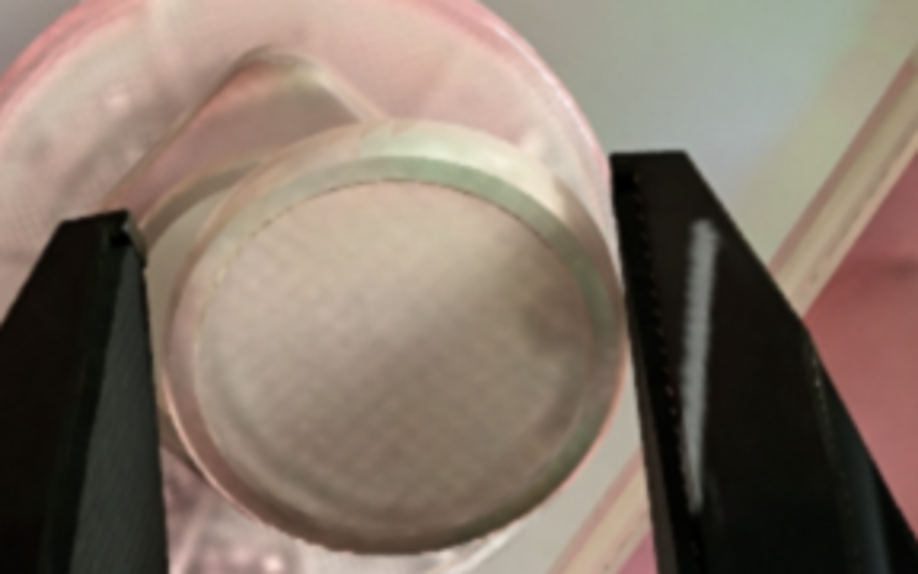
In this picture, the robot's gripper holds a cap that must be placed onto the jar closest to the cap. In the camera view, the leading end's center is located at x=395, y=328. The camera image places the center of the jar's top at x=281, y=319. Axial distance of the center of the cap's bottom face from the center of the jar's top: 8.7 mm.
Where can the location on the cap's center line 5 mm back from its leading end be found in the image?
x=392, y=356

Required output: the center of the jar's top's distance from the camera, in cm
12.9 cm

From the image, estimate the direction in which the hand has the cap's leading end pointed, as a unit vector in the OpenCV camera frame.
[0.10, -0.34, 0.93]

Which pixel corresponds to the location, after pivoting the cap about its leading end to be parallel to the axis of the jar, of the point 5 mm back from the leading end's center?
x=399, y=351

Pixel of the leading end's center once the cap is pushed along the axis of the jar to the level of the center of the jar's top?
x=388, y=292

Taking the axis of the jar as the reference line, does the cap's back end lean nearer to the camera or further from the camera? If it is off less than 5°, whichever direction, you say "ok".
ok

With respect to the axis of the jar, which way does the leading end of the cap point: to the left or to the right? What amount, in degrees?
right, 5.3°

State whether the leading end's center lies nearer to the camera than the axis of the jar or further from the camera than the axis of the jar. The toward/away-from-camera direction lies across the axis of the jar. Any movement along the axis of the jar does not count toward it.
nearer

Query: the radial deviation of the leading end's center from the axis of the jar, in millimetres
8.3 mm
